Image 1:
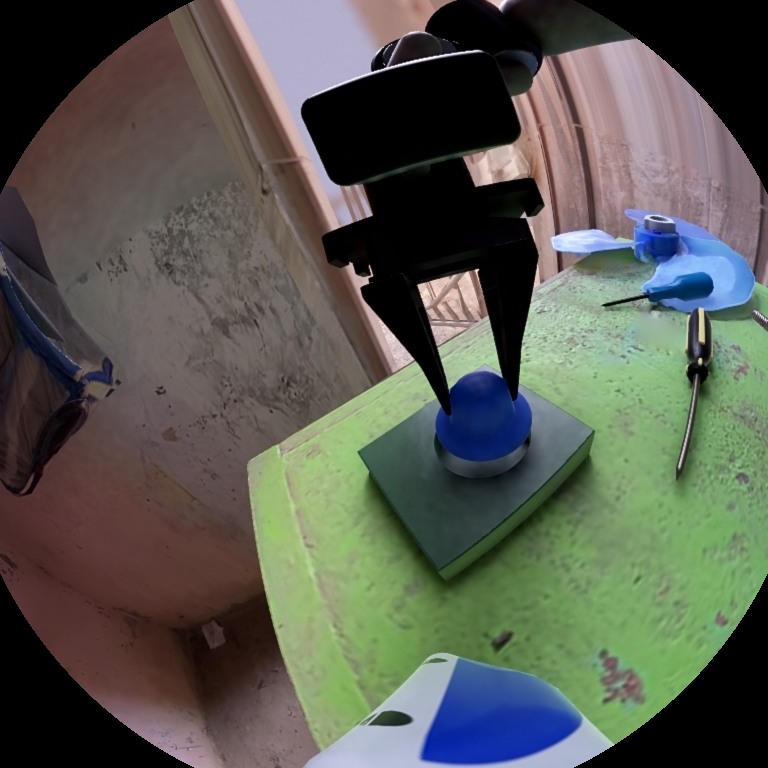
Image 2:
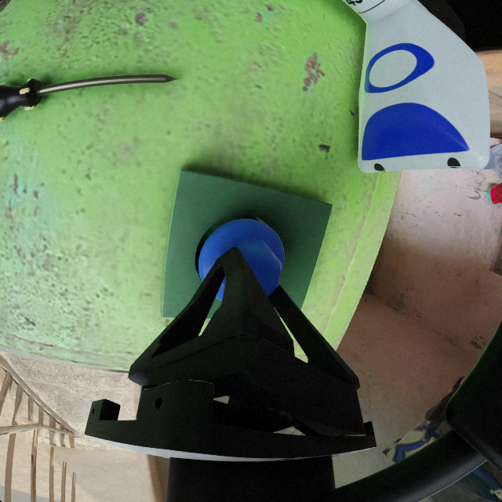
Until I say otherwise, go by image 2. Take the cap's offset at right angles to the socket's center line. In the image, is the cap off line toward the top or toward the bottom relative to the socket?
Toward the top

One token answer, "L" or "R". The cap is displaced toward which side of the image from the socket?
L

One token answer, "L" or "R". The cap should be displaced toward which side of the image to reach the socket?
R
